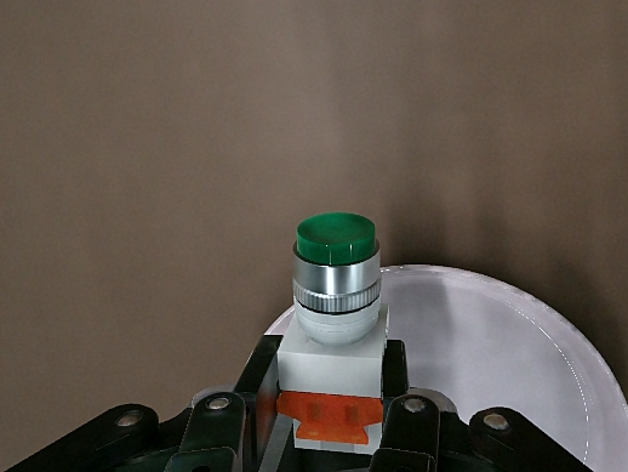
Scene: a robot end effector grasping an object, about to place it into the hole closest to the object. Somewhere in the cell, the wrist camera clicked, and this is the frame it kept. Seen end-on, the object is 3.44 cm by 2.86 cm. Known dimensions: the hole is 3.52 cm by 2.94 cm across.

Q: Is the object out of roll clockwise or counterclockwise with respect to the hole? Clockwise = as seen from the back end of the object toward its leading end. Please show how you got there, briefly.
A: Across its leading end, its midline runs from [298, 435] to [382, 443]
Matched to the hole, that would run from [297, 437] to [382, 441]
So it's rolled about 3° clockwise
Answer: Clockwise
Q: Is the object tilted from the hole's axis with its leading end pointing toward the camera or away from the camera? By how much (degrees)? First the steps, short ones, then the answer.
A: If it were straight, the object would be seen about 53° from end-on
It's seen about 42° from end-on
Its back end leans 53 - 42 = 11° toward the camera, so its leading end points away from the camera
Answer: Away, 11°
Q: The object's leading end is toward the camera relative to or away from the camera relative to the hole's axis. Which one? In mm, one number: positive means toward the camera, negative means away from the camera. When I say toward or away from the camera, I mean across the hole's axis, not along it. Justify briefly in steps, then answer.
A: Leading end at [339, 439], hole at [329, 442]
Gap along the axis ≈ 11.0 mm
Pushed straight in, it lands at [345, 466]
Its miss has a component of 28.1 px toward the camera
Scale that way ≈ 1.91 px/mm
Offset = 28.1 / 1.91 = 14.7 mm
Answer: 14.7
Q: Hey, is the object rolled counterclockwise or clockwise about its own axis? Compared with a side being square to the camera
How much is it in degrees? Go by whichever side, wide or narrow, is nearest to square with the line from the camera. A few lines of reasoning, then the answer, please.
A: Across its leading end, its midline runs from [298, 435] to [382, 443]
Square to the camera, that would run from [296, 442] to [382, 436]
So it's rolled about 11° clockwise
Answer: Clockwise, 11°
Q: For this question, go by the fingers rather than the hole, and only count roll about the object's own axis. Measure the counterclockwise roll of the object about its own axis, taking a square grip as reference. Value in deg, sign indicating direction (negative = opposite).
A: -6
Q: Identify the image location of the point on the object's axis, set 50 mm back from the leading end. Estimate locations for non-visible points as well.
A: [337, 319]
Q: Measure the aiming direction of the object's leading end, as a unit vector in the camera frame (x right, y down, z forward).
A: [-0.01, 0.94, 0.33]
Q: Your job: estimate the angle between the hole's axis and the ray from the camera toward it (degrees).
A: 53°
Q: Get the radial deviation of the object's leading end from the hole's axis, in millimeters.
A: 15.3 mm
